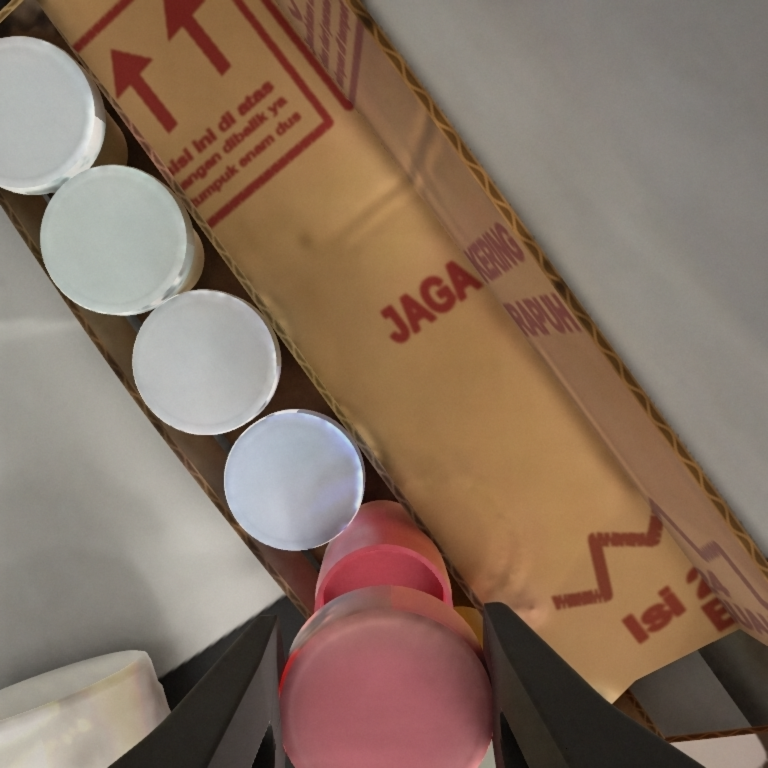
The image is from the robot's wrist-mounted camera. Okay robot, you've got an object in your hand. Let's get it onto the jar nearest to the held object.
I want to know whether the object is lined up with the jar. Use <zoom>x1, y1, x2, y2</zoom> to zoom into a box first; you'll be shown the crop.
<zoom>170, 388, 550, 768</zoom>
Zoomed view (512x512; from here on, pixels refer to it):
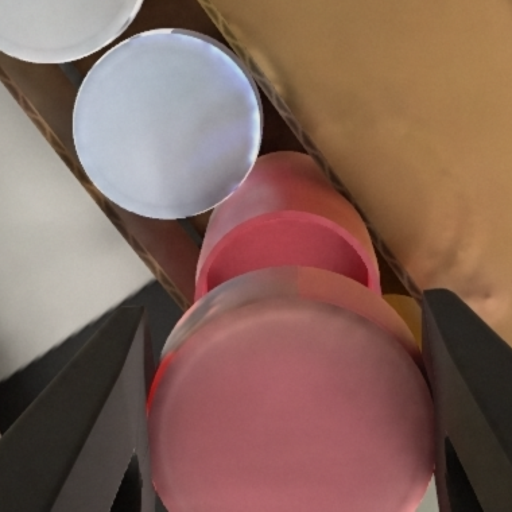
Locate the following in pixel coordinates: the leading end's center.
(291, 397)
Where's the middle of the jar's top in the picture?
(288, 303)
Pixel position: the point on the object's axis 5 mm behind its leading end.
(291, 420)
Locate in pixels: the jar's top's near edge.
(285, 209)
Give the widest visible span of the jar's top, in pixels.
188 px
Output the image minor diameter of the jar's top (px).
183 px
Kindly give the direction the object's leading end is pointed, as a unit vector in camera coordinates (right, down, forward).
[-0.01, -0.11, 0.99]
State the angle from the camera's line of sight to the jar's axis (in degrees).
19 degrees
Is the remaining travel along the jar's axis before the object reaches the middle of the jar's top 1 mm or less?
no
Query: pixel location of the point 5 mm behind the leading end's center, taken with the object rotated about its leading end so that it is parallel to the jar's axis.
(291, 417)
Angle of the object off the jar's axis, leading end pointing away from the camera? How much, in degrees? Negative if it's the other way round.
-3
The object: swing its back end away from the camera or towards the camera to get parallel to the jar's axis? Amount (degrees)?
towards, 3 degrees
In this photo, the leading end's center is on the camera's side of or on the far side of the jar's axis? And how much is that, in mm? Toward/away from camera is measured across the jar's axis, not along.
far side, 2.3 mm
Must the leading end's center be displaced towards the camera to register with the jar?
yes
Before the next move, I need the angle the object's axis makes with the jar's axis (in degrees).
3 degrees
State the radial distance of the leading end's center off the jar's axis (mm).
2.3 mm
